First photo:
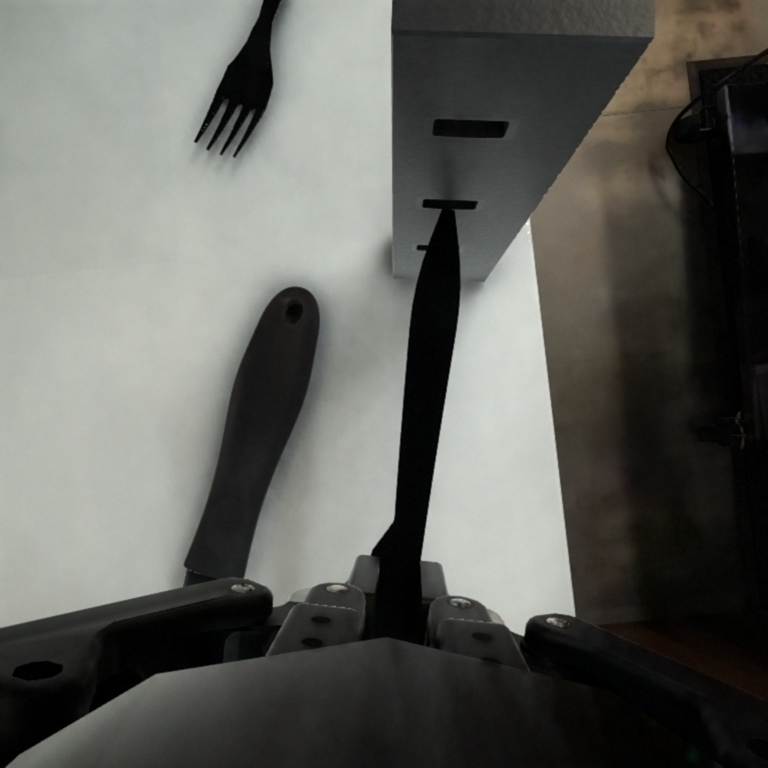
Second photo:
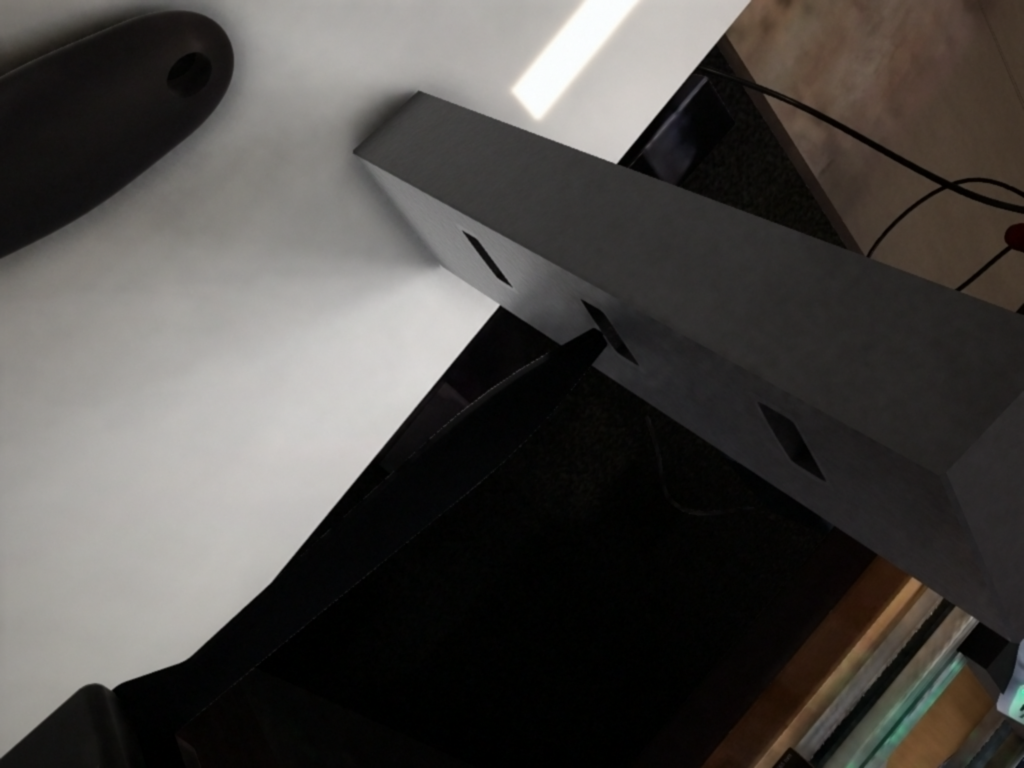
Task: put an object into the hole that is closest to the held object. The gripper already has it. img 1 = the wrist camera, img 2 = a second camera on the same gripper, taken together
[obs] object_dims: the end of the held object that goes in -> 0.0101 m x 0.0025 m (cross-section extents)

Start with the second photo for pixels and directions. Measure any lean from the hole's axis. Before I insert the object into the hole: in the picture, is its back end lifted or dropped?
Lifted

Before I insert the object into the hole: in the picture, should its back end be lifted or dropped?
Dropped

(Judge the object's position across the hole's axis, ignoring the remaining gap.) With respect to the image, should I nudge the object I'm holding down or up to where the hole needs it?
down

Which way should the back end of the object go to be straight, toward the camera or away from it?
Away from the camera, by 3°.

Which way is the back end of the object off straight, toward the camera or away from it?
Toward the camera, by 3°.
